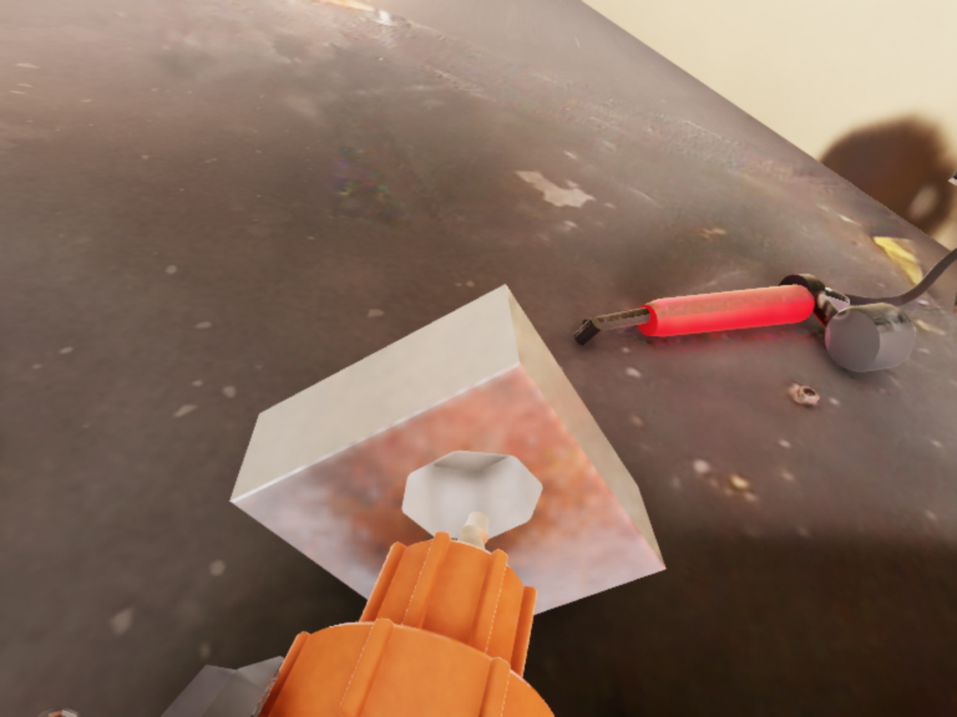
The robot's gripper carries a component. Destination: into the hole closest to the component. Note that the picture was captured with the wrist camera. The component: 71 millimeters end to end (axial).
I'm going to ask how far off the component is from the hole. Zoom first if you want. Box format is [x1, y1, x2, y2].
[260, 357, 620, 717]
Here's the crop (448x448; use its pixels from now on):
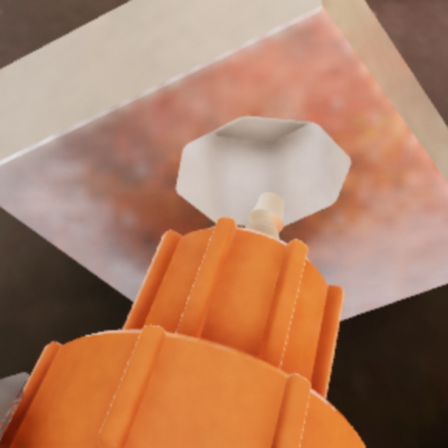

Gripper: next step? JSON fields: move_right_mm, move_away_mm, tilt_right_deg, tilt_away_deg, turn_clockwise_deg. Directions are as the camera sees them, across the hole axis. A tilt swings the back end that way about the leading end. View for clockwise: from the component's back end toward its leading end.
{"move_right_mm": -1.7, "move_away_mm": 0.0, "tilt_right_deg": 17, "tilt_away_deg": 3, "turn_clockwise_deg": 0}

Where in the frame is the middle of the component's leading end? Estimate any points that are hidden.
(271, 200)

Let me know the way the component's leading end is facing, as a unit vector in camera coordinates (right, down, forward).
[0.23, -0.56, 0.79]

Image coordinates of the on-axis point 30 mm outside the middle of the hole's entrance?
(269, 290)

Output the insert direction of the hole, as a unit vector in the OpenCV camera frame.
[-0.06, -0.62, 0.78]

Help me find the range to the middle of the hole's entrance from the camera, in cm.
18.3 cm

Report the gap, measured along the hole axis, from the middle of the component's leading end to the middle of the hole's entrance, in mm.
7.5 mm

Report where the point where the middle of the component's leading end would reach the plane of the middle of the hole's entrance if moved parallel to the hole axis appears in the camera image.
(270, 175)

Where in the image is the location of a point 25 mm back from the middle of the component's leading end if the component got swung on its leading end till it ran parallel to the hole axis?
(278, 300)

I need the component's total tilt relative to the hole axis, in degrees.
17°
